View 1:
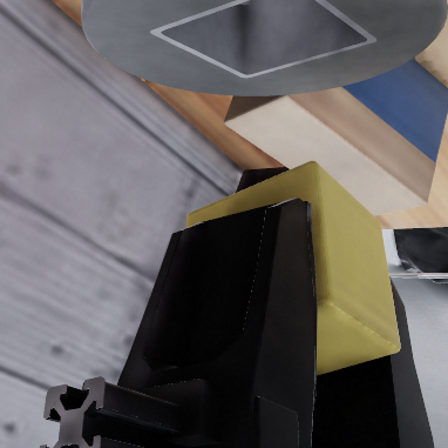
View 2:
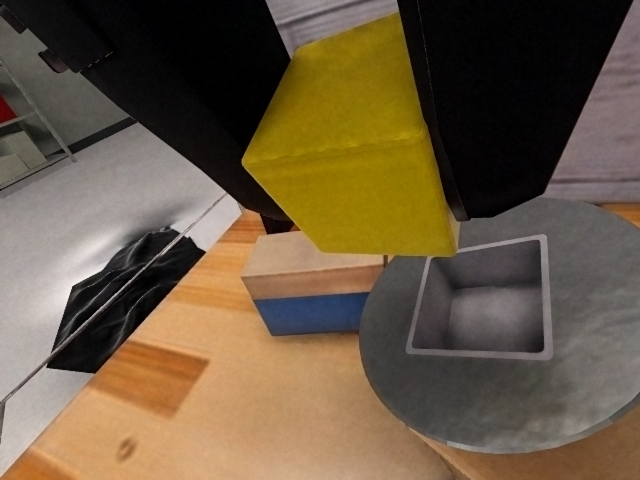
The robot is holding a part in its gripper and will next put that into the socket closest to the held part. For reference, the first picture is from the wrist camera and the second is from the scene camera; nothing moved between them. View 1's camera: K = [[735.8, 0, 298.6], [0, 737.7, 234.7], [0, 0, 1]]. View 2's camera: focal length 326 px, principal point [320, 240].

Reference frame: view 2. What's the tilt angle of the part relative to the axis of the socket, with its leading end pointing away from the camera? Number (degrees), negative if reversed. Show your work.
If it were straight, the part would be seen about 62° from end-on
It's seen about 42° from end-on
Its tail end leans 62 - 42 = 20° towards the camera, so its leading end points away from the camera
So: 20
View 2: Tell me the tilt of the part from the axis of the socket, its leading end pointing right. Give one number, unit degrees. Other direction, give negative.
-8
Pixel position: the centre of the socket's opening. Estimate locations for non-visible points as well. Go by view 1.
[267, 36]
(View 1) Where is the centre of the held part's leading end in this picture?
[285, 216]
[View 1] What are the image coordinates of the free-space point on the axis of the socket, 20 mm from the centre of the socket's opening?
[271, 130]
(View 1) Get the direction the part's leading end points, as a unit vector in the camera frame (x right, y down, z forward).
[-0.08, -0.86, 0.51]
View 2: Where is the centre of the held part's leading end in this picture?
[394, 196]
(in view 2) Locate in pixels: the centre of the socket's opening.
[474, 294]
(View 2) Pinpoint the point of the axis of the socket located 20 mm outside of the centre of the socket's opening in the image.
[440, 243]
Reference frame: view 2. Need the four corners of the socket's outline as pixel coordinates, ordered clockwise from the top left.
[431, 257], [540, 238], [544, 353], [410, 348]
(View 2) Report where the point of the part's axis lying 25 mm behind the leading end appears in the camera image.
[350, 98]
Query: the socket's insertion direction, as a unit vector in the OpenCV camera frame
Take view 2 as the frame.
[0.61, 0.66, 0.43]
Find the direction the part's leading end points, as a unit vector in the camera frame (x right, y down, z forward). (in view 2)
[0.44, 0.51, 0.74]
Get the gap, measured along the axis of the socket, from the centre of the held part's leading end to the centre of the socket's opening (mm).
37.4 mm
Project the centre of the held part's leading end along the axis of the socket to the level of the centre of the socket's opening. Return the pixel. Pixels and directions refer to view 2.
[467, 298]
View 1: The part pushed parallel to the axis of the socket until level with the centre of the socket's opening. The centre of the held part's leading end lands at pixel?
[277, 37]
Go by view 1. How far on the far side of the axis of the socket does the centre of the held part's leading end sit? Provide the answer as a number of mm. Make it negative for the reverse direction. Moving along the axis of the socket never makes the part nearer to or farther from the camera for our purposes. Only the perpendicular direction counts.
0.8
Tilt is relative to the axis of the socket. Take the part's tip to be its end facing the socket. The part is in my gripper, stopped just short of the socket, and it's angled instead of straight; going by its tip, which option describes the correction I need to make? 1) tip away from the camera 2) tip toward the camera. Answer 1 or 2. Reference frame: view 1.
2
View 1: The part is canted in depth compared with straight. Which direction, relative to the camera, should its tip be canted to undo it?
Toward the camera
